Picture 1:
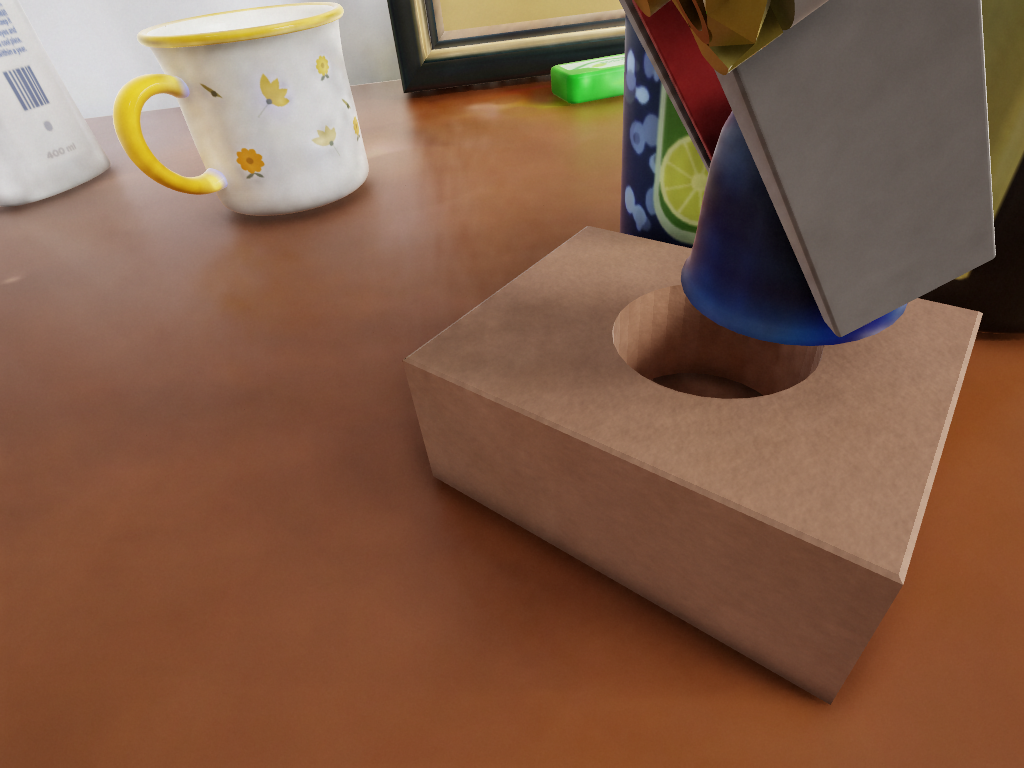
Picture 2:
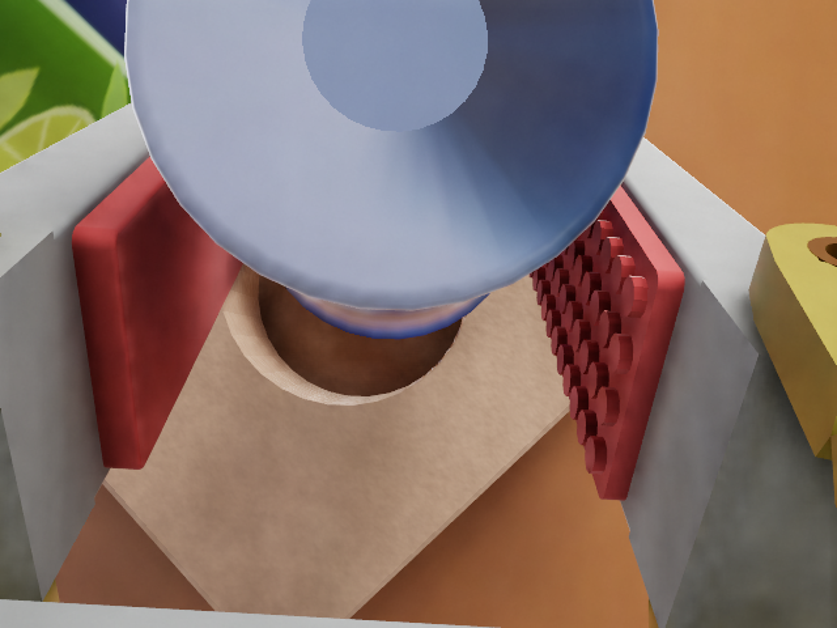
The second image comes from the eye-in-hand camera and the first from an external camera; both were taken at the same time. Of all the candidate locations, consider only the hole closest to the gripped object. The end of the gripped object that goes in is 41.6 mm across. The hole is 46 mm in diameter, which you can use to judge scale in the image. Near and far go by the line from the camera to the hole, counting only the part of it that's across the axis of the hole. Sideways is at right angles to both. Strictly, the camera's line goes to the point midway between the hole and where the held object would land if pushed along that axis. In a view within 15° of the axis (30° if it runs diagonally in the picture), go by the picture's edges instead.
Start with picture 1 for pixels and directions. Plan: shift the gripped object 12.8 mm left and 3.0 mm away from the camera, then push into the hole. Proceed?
No. Tilt the gripped object's tail end 5 degrees away from the camera, pivoting on its leading end. Then make that move, and slide it straight in.
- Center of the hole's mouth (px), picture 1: [713, 333]
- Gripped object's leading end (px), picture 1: [788, 278]
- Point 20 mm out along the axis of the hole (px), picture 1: [725, 254]
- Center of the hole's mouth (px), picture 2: [345, 277]
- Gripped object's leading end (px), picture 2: [390, 208]
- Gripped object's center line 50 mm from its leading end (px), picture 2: [392, 127]
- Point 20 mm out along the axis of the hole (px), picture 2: [329, 264]
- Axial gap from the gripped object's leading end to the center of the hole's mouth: 17.6 mm
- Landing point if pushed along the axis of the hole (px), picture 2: [396, 227]
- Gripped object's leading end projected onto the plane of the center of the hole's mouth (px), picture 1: [771, 349]
